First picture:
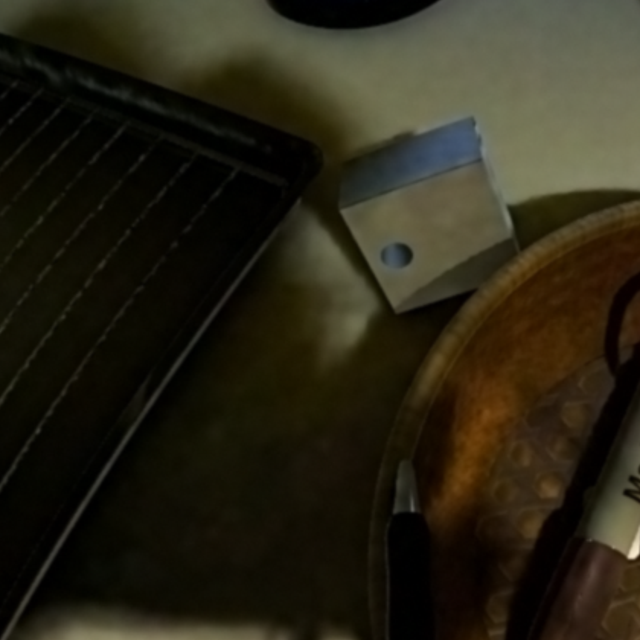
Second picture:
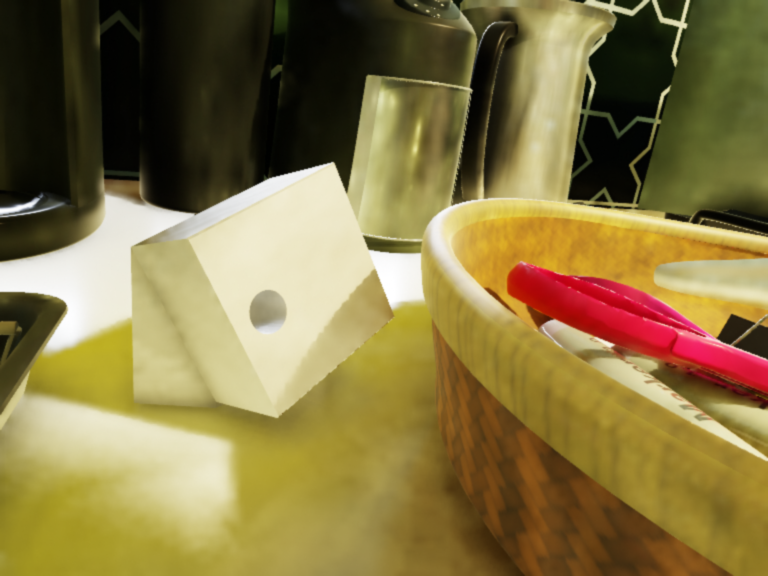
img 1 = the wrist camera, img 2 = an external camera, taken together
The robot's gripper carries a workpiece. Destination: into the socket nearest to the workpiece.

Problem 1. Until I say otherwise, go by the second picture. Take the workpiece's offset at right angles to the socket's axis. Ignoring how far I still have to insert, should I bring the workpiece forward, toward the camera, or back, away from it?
I should bring it back.
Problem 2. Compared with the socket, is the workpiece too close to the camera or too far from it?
Too close
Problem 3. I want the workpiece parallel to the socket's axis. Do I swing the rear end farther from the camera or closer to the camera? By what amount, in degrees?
0 degrees
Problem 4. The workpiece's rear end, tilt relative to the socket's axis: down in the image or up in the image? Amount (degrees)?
down, 6 degrees
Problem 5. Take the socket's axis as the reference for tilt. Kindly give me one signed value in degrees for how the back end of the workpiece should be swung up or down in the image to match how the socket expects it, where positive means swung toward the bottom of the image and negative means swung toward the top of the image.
-6°
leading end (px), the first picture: (405, 462)
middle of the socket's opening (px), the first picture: (396, 255)
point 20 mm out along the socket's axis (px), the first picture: (397, 291)
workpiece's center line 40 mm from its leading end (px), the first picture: (410, 613)
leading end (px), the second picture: (656, 275)
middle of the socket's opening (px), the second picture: (268, 311)
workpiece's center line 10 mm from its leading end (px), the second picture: (740, 281)
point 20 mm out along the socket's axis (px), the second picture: (317, 313)
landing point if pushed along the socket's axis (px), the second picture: (266, 283)
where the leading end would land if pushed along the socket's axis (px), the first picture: (397, 239)
